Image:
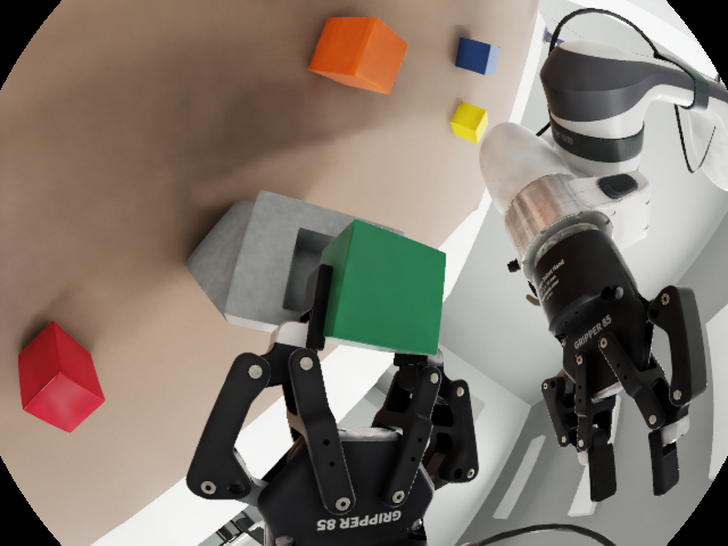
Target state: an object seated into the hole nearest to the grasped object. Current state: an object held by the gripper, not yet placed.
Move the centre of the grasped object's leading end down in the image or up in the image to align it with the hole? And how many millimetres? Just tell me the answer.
16.5 mm up
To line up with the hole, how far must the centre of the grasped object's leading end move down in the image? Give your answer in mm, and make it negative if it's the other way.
-16.5
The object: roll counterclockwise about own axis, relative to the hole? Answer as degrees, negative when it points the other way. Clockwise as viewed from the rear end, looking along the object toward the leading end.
-1.7
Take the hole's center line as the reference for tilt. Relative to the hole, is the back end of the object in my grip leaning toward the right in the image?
Yes
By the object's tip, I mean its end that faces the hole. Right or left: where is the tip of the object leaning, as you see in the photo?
left
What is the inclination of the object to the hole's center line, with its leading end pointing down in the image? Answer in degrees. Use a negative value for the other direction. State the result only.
-6.0
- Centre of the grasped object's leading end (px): [353, 302]
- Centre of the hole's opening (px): [332, 275]
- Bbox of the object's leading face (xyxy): [303, 250, 396, 352]
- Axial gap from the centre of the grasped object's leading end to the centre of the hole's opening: 5.6 mm
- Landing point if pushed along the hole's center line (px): [350, 305]
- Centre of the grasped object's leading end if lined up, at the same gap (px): [335, 272]
